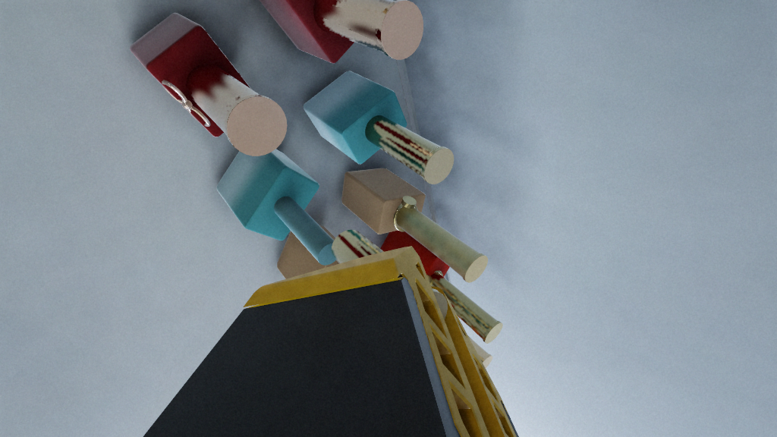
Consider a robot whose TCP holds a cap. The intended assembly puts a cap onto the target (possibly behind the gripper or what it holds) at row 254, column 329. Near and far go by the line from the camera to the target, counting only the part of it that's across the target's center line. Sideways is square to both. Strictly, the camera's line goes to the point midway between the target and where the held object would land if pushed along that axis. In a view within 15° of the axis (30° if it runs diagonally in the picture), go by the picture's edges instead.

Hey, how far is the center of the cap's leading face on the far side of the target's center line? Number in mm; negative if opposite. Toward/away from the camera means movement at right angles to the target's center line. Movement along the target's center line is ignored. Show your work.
Leading end at [348, 246], target at [329, 254]
Gap along the axis ≈ 5.1 mm
Pushed straight on, it lands at [340, 238]
Its miss has a component of 3.6 px nearer to the camera
Scale that way ≈ 1.92 px/mm
Offset = 3.6 / 1.92 = 1.9 mm
Answer: -1.9
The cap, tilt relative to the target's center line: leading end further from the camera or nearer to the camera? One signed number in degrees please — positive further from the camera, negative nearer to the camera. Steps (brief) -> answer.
If it were straight, the cap would be seen about 48° from end-on
It's seen about 36° from end-on
Its back end leans 48 - 36 = 12° nearer to the camera, so its leading end points further from the camera
Answer: +12
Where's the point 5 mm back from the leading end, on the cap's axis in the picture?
[354, 252]
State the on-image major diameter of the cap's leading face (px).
36
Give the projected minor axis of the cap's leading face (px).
29
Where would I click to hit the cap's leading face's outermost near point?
[337, 235]
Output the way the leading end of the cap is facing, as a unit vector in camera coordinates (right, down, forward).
[-0.52, -0.34, 0.78]
